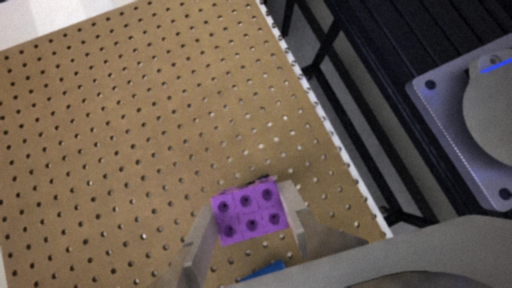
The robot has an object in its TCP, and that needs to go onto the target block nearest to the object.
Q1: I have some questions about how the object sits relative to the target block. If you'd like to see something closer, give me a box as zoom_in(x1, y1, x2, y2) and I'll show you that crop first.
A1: zoom_in(190, 140, 300, 250)
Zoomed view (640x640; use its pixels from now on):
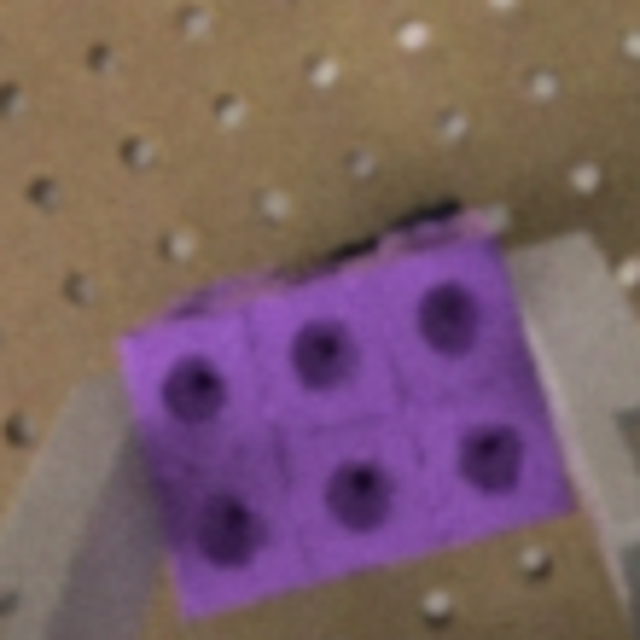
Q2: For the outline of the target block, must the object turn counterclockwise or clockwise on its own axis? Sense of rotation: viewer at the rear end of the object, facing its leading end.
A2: Counterclockwise
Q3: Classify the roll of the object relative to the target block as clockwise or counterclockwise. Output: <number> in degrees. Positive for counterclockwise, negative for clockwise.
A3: -10
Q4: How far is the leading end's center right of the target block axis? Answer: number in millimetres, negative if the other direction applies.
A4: -3
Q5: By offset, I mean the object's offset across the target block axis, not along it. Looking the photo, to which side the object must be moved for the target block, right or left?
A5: Right
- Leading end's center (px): (359, 357)
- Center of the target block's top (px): (375, 345)
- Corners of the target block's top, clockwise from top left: (210, 313), (457, 194), (544, 378), (290, 502)
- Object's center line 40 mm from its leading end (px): (342, 425)
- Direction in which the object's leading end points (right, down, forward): [0.04, 0.10, 0.99]
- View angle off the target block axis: 11°
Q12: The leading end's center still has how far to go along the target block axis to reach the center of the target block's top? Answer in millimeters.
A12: Can't tell exactly from nearly end-on: about 5 to 26 mm. A side view would settle it.
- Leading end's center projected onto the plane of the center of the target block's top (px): (362, 344)
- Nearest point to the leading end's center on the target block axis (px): (373, 358)
